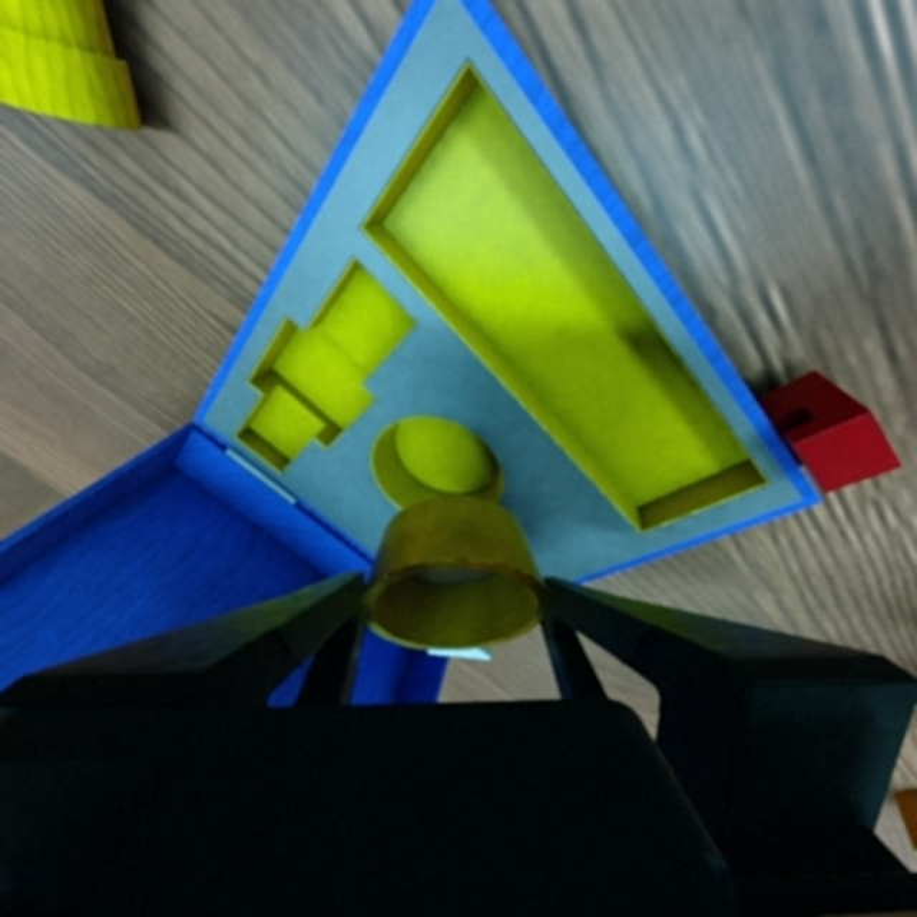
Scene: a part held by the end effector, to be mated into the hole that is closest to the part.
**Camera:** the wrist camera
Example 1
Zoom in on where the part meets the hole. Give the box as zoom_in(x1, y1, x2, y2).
zoom_in(370, 350, 700, 680)
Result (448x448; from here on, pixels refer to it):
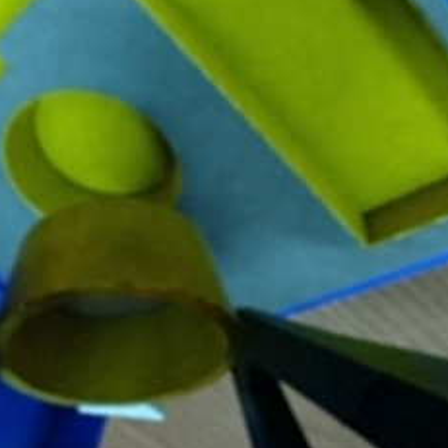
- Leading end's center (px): [113, 260]
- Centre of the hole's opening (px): [88, 173]
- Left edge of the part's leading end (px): [17, 247]
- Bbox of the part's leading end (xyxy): [16, 196, 208, 311]
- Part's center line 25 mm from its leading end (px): [115, 352]
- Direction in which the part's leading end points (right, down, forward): [-0.03, -0.67, 0.75]
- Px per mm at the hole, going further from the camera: 2.3

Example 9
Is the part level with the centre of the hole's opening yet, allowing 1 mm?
No
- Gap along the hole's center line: 31 mm
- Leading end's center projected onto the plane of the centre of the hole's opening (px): [137, 186]
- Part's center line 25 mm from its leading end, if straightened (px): [86, 343]

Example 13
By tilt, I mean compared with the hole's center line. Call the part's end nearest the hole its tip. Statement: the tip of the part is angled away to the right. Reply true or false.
false

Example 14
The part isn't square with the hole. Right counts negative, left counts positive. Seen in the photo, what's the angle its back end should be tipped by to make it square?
16°

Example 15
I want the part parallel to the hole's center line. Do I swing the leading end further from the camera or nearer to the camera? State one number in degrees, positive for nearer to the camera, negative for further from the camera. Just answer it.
-1

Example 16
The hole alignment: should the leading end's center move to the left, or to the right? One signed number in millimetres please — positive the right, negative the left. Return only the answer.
-16

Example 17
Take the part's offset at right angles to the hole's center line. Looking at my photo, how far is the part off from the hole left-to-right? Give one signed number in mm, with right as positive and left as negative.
+16 mm
